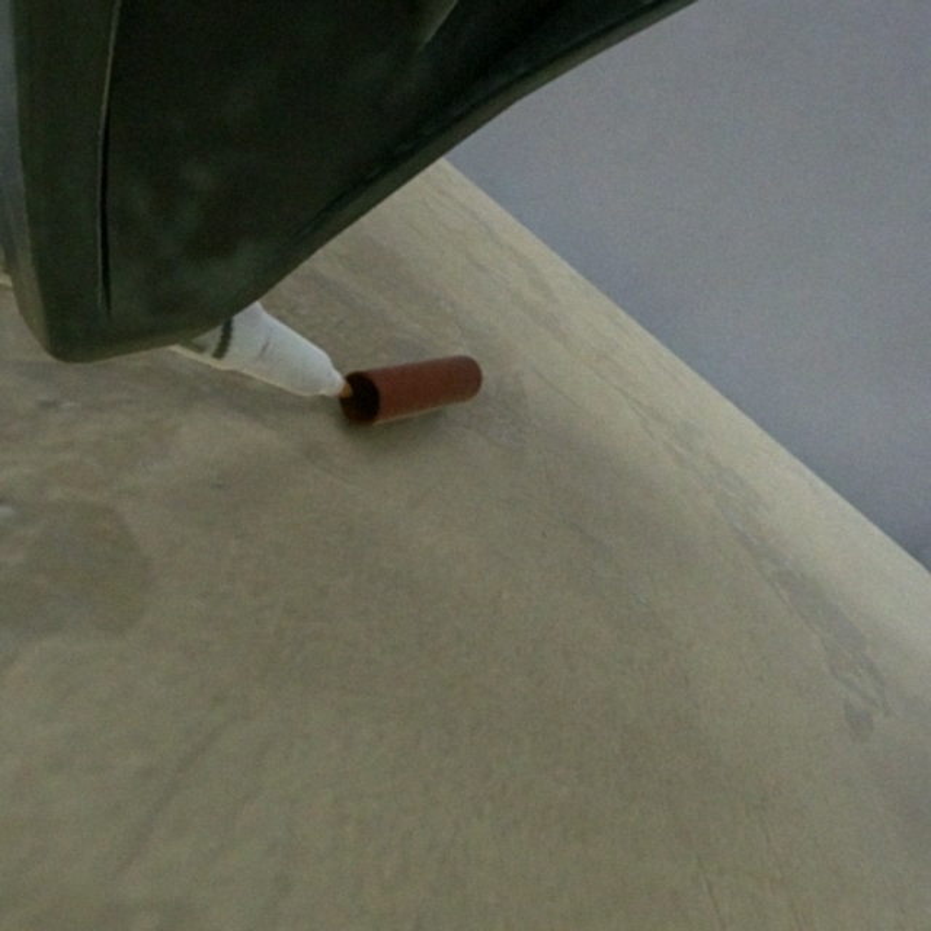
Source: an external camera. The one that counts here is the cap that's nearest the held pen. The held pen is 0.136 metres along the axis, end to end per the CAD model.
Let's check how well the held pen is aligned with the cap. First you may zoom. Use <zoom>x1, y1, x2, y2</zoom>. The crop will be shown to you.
<zoom>210, 330, 420, 540</zoom>
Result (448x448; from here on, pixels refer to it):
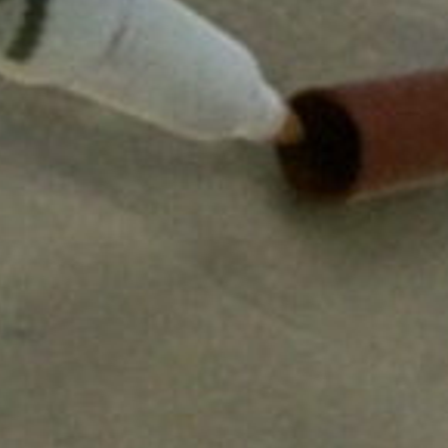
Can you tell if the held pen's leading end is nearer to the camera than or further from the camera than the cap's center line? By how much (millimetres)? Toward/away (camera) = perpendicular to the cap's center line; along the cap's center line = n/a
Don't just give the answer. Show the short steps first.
Leading end at (296, 134), cap at (319, 147)
Gap along the axis ≈ 3.7 mm
Pushed straight in, it lands at (323, 129)
Its miss has a component of 7.7 px nearer to the camera
Scale that way ≈ 8.67 px/mm
Offset = 7.7 / 8.67 = 0.9 mm
So: Nearer, 0.9 mm
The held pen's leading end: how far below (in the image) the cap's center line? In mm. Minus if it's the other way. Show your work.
Leading end at (296, 134), cap at (319, 147)
Gap along the axis ≈ 3.7 mm
Pushed straight in, it lands at (323, 129)
Its miss has a component of 17.1 px toward the top of the picture
Scale that way ≈ 11.27 px/mm
Offset = 17.1 / 11.27 = 1.5 mm
So: -1.5
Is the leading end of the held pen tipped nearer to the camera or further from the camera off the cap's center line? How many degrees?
Further, 19°
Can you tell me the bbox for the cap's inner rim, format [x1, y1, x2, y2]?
[279, 95, 361, 198]
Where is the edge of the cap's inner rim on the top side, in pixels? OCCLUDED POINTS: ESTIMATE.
(308, 95)
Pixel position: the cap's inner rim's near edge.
(360, 139)
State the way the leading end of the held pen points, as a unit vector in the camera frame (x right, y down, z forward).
[0.21, 0.09, 0.97]
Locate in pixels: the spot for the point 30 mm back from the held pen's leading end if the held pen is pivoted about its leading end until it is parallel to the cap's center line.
(7, 187)
